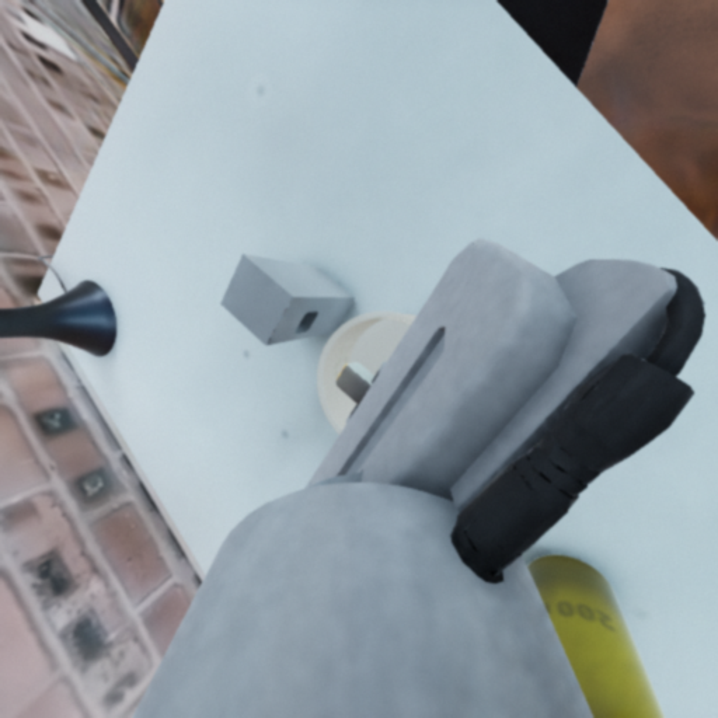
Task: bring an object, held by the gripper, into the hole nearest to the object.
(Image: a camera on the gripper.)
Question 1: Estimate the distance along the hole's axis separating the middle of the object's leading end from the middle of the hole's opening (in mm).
47.3
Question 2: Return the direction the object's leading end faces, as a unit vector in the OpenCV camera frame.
[-0.73, -0.60, 0.34]
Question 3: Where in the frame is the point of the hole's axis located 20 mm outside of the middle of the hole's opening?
(326, 339)
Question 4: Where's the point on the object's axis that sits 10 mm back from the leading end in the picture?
(355, 380)
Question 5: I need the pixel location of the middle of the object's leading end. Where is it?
(344, 371)
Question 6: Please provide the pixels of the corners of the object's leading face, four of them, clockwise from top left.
(344, 362), (356, 360), (344, 379), (332, 382)
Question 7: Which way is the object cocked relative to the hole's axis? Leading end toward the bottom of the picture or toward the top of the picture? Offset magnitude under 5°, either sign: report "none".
none
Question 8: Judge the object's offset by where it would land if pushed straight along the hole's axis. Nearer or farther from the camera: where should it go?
farther
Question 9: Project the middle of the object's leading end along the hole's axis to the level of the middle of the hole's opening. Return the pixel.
(294, 327)
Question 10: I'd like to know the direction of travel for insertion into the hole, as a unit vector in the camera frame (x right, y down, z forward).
[-0.74, -0.64, 0.21]
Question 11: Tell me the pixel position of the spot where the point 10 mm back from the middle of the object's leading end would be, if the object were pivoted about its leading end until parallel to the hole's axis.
(356, 381)
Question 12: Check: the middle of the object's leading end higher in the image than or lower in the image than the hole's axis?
lower
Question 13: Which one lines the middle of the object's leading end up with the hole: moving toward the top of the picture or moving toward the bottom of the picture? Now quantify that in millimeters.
8.1 mm up
